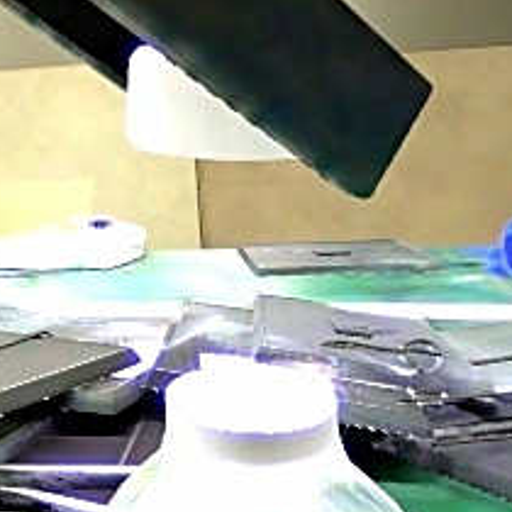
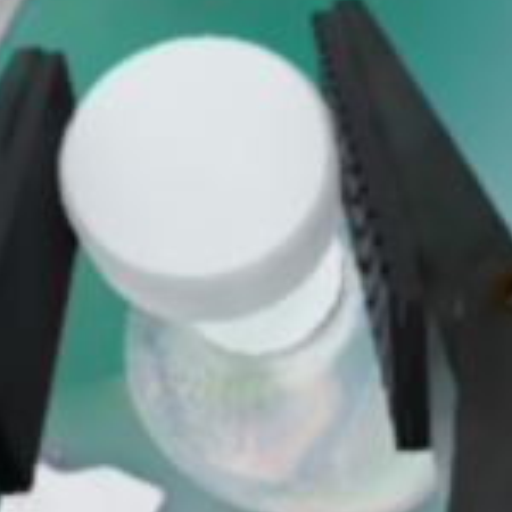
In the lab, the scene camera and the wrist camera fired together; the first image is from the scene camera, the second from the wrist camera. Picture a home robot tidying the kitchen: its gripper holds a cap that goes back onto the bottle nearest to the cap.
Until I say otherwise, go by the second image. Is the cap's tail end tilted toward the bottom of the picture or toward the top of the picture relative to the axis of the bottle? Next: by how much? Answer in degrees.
up, 1 deg
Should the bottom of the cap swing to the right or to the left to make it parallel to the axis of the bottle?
right
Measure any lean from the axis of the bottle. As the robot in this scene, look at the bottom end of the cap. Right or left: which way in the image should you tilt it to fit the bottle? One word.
right
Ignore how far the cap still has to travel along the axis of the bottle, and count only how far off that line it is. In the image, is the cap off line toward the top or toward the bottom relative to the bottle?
Toward the bottom
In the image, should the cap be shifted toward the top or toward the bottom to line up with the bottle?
Toward the top
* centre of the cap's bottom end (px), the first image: [226, 141]
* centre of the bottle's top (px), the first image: [248, 395]
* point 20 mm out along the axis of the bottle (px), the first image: [240, 284]
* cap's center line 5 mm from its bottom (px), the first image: [226, 114]
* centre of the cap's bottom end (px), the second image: [210, 200]
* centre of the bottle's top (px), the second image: [259, 273]
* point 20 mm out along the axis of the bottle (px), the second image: [233, 242]
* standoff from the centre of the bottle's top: 46 mm
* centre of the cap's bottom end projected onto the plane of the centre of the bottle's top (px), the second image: [277, 283]
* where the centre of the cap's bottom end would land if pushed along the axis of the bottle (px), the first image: [245, 404]
